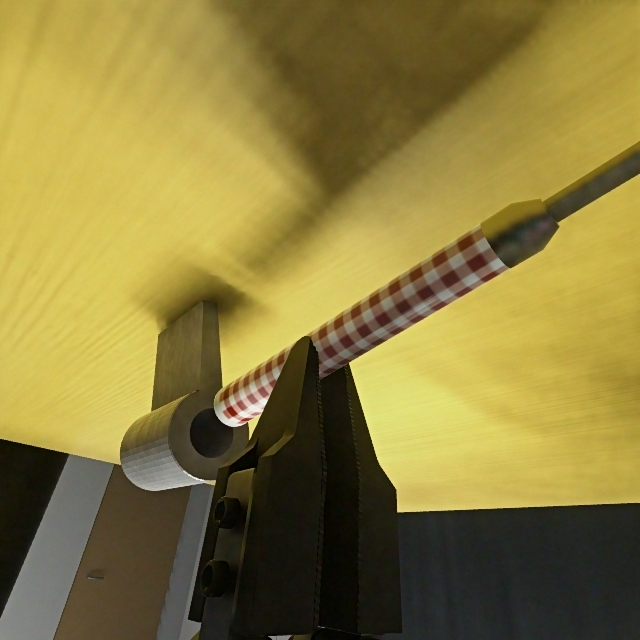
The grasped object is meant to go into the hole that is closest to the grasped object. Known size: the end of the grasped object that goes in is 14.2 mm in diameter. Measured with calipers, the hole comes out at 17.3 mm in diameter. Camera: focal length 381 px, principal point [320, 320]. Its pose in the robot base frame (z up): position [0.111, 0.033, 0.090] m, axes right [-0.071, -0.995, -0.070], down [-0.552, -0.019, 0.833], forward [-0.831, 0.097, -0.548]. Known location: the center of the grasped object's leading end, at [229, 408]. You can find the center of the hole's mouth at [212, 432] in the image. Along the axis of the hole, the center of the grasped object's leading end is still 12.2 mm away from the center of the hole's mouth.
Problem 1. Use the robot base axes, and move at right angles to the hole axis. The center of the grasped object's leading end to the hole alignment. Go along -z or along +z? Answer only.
+z
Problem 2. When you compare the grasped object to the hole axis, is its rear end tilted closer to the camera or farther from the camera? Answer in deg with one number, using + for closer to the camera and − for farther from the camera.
-1
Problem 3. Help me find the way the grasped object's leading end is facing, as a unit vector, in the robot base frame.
[-0.70, 0.71, 0.10]
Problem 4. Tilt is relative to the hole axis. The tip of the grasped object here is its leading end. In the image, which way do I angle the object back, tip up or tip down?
Tip up
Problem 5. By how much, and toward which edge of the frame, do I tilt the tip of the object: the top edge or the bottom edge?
7° toward the top edge
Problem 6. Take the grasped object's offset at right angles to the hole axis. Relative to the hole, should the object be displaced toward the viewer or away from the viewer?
Toward the viewer
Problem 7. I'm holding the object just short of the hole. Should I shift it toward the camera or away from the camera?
I should shift it toward the camera.
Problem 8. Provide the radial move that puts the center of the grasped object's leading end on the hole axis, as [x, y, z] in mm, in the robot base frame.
[-1.5, -1.3, 5.9]
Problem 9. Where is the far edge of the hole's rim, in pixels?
[232, 425]
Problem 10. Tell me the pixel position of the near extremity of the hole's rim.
[190, 440]
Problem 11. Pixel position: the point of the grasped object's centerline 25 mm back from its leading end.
[272, 381]
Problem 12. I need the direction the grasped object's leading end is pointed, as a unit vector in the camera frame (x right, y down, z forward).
[-0.66, 0.46, 0.59]
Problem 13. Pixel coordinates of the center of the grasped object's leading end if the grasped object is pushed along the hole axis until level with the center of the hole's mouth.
[211, 415]
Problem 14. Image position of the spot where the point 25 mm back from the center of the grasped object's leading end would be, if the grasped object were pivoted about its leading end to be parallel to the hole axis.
[275, 390]
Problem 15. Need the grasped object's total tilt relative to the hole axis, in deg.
7
